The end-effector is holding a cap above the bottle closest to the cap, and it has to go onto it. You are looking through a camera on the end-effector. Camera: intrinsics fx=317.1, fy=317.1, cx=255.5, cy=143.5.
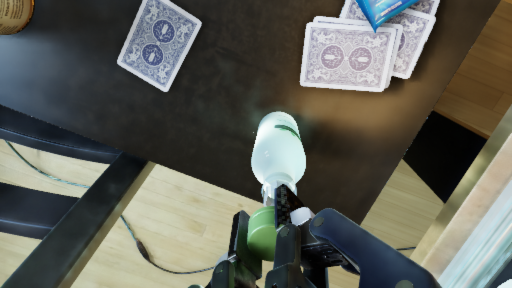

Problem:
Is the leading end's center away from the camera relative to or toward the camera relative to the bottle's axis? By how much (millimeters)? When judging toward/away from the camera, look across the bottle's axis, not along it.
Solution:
Toward, 5 mm

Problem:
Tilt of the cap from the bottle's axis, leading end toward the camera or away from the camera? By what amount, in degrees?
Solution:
Toward, 6°

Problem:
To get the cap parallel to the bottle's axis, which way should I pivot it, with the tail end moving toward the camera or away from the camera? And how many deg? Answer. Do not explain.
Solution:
Toward, 6°

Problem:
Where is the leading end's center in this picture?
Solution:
(272, 224)

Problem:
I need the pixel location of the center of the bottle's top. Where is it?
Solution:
(279, 202)

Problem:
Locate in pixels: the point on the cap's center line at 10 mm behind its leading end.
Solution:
(272, 236)

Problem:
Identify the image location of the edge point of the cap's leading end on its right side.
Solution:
(295, 224)

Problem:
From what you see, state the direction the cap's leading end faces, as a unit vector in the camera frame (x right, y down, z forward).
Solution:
[0.04, -0.45, 0.89]

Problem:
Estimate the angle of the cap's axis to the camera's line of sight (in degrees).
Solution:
41°

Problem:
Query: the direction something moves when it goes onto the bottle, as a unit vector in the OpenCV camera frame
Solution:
[0.06, -0.35, 0.93]

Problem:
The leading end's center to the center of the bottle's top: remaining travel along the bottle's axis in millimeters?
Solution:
33 mm

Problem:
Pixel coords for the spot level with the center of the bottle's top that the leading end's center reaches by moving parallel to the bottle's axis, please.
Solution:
(272, 195)

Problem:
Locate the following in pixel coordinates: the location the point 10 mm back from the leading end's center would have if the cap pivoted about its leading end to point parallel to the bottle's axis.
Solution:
(271, 235)

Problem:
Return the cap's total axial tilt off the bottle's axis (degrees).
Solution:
6°
